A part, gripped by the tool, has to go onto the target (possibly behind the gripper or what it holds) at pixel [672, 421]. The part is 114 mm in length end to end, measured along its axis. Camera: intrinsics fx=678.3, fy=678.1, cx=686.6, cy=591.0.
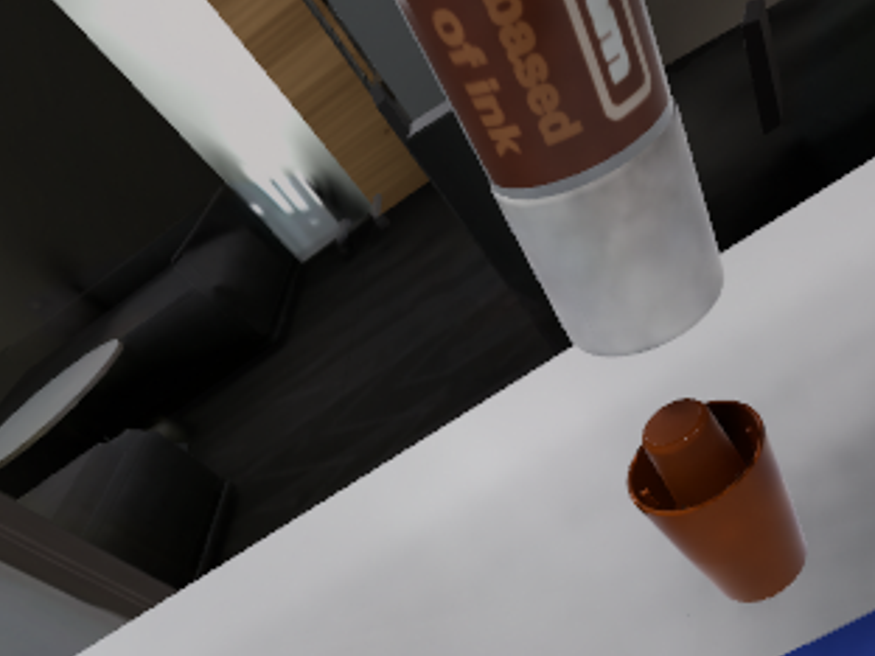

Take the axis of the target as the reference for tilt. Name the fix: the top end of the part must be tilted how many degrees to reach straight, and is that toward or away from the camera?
5 degrees away from the camera

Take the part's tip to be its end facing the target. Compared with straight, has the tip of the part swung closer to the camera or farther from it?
farther

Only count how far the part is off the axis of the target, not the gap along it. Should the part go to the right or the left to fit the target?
It should go to the left.

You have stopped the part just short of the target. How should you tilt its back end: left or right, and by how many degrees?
Left, 7°

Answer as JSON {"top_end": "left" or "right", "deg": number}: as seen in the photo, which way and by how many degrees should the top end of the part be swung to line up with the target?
{"top_end": "left", "deg": 7}

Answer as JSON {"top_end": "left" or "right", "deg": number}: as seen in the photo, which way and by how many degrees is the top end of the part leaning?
{"top_end": "right", "deg": 7}

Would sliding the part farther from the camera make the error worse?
Yes
